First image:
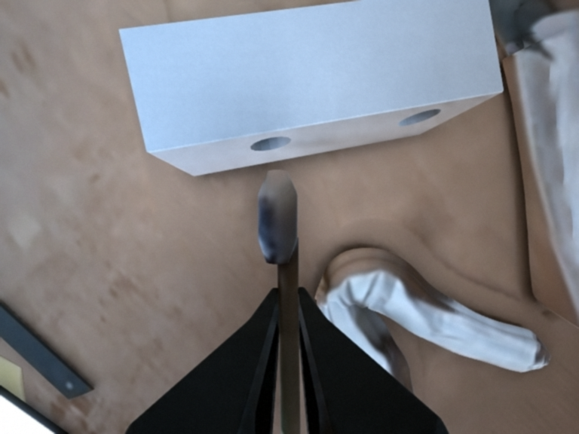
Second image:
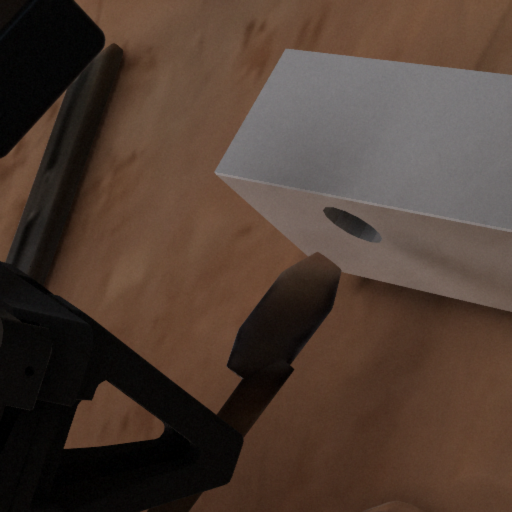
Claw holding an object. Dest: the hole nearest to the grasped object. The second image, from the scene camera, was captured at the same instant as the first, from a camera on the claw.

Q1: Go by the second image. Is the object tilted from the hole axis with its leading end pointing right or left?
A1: right

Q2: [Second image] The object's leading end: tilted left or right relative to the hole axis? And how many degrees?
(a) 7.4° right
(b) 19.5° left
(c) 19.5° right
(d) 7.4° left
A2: a

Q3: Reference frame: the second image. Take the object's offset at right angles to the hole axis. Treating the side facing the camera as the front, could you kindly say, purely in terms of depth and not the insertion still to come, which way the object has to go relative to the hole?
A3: Toward the back

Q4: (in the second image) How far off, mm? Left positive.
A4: 0.9 mm

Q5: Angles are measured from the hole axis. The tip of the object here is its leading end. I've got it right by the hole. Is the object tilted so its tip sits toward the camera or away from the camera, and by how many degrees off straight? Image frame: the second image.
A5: Tip toward the camera, 8.3°

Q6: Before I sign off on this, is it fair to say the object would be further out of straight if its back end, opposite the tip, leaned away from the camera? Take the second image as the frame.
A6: Yes

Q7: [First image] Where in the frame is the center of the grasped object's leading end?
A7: [277, 171]

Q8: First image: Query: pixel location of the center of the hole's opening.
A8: [270, 144]

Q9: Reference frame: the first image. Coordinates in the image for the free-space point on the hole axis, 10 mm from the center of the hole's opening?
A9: [275, 165]

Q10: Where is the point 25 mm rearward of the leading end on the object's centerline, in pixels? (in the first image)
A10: [278, 226]

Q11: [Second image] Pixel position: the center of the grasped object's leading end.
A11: [329, 261]

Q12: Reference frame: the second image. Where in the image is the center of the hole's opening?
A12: [352, 225]

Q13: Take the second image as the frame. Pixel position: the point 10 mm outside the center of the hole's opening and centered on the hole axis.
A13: [336, 254]

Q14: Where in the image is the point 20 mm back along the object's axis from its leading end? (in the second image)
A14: [287, 317]

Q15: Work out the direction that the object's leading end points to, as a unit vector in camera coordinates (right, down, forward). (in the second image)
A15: [0.59, -0.80, 0.09]

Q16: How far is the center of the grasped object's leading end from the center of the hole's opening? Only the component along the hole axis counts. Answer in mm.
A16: 13.0 mm

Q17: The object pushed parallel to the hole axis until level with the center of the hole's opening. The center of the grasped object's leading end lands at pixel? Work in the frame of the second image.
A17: [350, 222]

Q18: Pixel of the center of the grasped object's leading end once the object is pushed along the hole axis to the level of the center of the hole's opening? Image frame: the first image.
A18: [271, 143]
